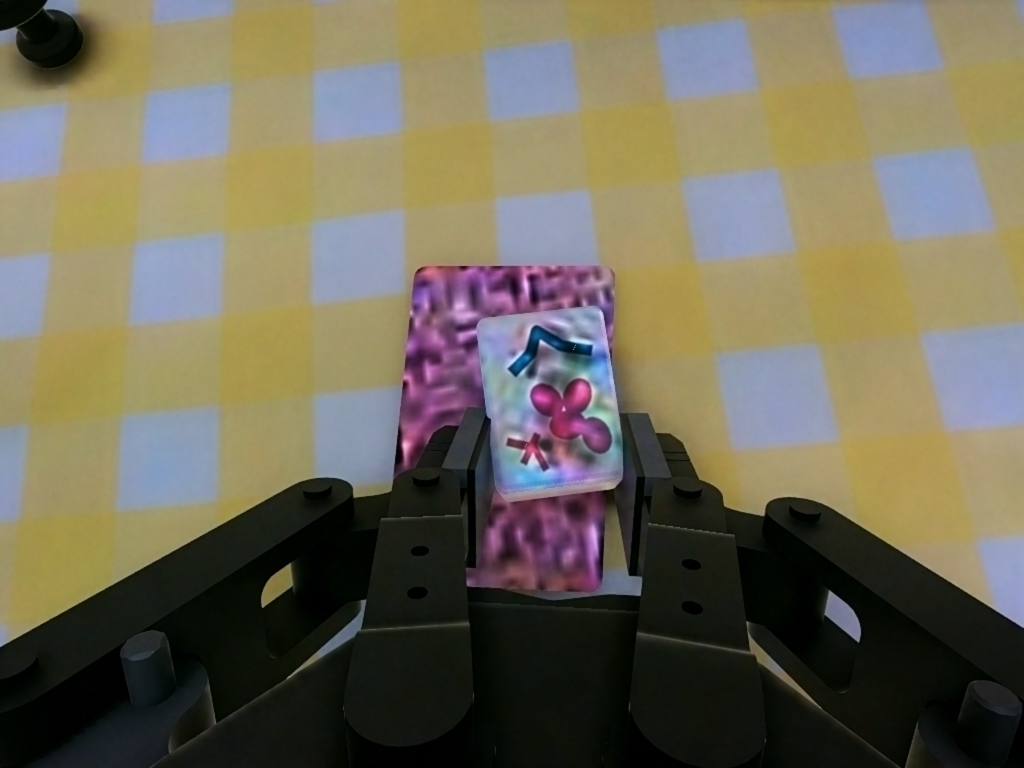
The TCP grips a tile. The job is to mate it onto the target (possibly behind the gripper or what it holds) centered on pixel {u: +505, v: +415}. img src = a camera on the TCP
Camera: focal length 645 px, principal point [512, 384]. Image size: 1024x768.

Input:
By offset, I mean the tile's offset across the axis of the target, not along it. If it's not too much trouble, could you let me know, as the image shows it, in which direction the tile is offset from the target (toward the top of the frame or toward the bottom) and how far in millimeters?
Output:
Toward the bottom of the frame, 0.7 mm

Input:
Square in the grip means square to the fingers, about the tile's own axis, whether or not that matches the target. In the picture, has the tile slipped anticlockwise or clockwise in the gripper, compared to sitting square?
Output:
anticlockwise

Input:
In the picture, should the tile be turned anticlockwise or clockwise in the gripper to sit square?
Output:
clockwise

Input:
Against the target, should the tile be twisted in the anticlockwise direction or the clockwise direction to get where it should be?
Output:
clockwise

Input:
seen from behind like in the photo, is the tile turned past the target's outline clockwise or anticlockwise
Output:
anticlockwise

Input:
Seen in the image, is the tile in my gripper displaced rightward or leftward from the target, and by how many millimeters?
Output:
Rightward, 11.8 mm

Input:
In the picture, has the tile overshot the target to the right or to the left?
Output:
It has overshot to the right.

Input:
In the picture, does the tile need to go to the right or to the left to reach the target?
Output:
It needs to go to the left.
